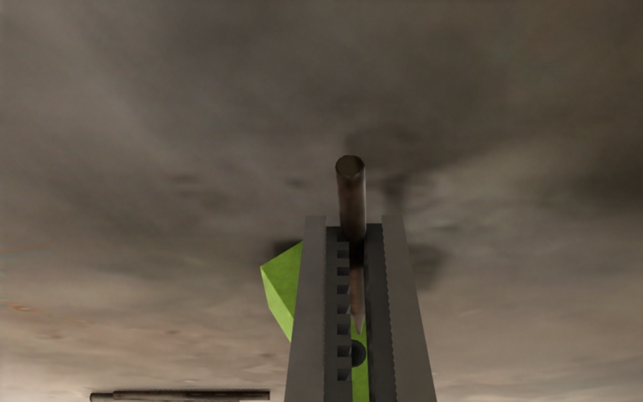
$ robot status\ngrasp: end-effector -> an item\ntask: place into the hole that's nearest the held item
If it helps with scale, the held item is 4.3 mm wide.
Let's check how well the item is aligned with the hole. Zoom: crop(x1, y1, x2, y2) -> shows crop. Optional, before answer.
crop(290, 272, 420, 402)
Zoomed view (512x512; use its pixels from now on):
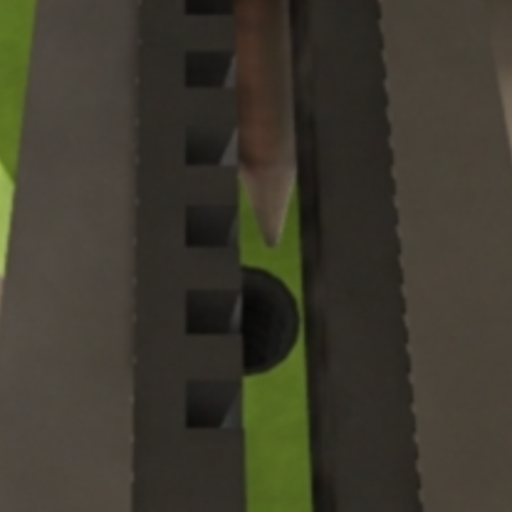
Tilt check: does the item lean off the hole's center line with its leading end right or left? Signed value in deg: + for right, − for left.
5
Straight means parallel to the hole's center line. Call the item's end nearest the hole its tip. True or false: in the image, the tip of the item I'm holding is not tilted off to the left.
True
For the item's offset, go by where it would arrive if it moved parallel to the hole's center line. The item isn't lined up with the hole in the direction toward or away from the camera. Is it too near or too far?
Too far
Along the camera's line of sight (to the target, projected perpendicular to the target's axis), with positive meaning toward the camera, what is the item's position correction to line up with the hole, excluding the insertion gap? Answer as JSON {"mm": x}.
{"mm": 3.8}
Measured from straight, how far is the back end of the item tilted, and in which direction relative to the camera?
5°, away from the camera
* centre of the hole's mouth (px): (244, 320)
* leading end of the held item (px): (271, 241)
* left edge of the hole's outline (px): (196, 311)
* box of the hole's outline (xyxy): [197, 273, 292, 367]
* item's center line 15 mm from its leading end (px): (265, 134)
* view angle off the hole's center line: 15°
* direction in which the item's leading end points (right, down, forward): [0.07, 0.54, 0.84]
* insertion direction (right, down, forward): [0.00, 0.46, 0.89]
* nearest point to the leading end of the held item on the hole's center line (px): (247, 302)
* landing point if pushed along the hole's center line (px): (268, 260)
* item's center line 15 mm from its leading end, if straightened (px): (284, 160)
